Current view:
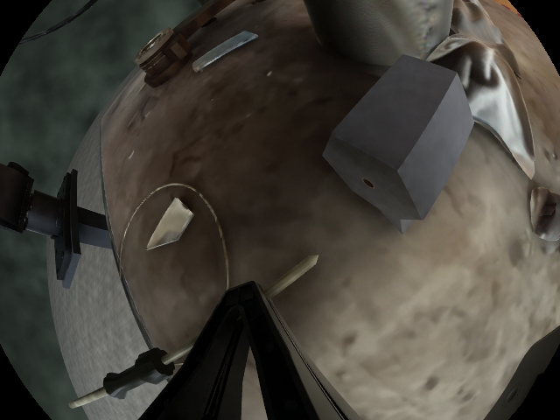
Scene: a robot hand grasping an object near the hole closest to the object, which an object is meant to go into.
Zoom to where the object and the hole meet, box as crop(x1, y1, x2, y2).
crop(290, 120, 490, 320)
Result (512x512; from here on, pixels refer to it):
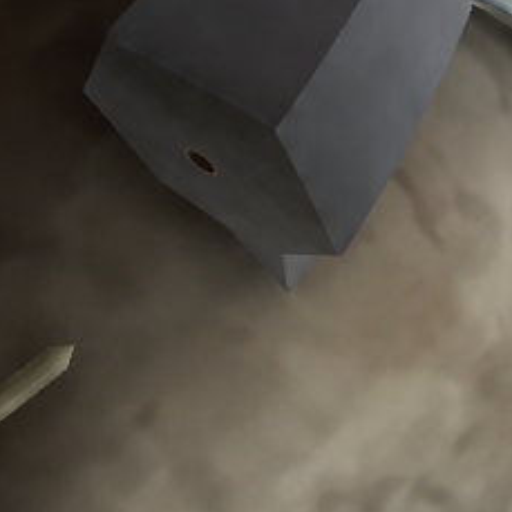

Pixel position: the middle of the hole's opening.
(201, 161)

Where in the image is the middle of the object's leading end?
(74, 344)

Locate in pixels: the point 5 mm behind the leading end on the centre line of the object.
(46, 366)

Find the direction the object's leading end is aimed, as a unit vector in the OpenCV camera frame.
[0.79, -0.60, 0.12]

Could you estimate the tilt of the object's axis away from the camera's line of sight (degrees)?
82 deg

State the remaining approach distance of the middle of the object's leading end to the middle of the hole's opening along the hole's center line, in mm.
30.6 mm

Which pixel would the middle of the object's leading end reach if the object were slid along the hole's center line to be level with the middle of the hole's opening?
(210, 179)

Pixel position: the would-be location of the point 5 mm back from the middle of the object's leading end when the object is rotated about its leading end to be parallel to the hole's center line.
(50, 370)

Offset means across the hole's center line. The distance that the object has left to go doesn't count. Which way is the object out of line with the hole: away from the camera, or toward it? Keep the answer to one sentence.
It is out of line away from the camera.

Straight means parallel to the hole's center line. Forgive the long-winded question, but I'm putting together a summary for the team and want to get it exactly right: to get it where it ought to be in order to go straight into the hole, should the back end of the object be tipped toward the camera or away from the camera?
Away

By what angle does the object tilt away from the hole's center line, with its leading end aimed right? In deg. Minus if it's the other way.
9

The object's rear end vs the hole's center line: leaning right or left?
left
